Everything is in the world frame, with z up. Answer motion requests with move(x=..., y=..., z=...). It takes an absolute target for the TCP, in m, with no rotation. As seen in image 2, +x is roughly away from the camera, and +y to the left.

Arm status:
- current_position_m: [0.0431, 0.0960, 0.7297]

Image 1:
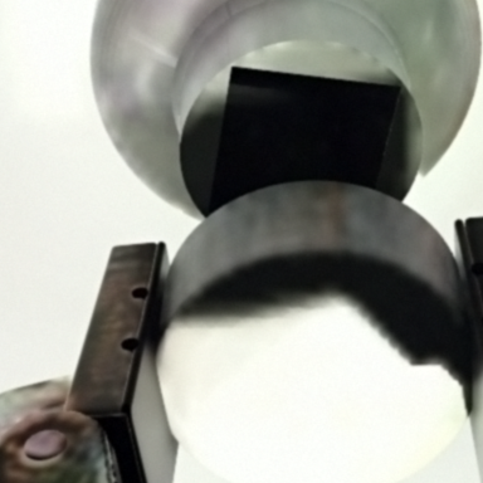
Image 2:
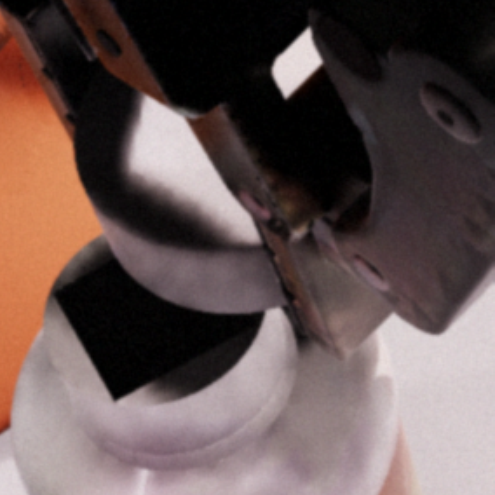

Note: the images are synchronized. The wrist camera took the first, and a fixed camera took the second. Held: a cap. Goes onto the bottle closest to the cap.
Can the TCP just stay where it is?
move(x=0.0431, y=0.0960, z=0.7297)
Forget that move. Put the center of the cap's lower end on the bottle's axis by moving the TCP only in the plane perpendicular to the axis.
move(x=0.0337, y=0.1122, z=0.7297)
